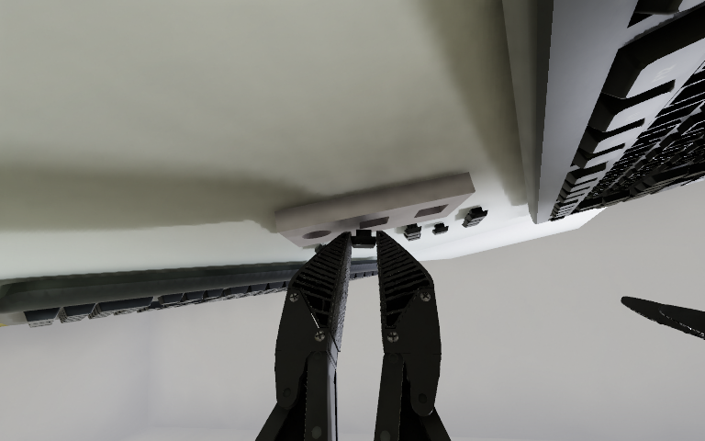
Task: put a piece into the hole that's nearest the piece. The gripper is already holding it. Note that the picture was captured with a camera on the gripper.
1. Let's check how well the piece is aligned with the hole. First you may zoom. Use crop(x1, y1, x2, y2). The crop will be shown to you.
crop(300, 180, 400, 280)
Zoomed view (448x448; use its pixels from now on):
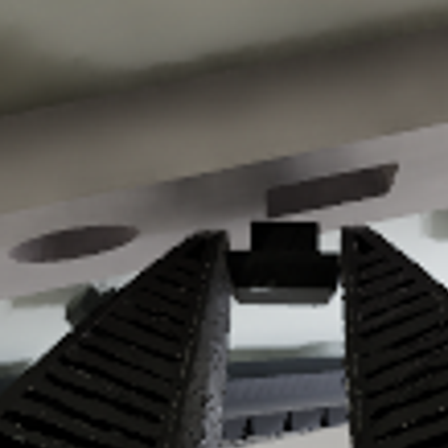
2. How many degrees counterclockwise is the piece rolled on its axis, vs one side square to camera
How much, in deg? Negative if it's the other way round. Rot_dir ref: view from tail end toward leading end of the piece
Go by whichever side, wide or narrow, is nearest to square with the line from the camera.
-1
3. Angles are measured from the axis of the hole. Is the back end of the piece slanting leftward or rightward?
It slants leftward.
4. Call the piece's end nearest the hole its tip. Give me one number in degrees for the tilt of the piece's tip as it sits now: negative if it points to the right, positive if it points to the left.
-13°
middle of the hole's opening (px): (330, 192)
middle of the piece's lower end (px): (284, 230)
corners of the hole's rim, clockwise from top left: (265, 188), (400, 161), (388, 195), (266, 220)
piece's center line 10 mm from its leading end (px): (283, 296)
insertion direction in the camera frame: [-0.20, -0.95, 0.26]
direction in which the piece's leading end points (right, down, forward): [0.02, -0.95, 0.30]
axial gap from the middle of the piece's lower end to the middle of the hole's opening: 4.3 mm
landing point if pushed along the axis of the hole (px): (278, 202)
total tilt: 13 deg
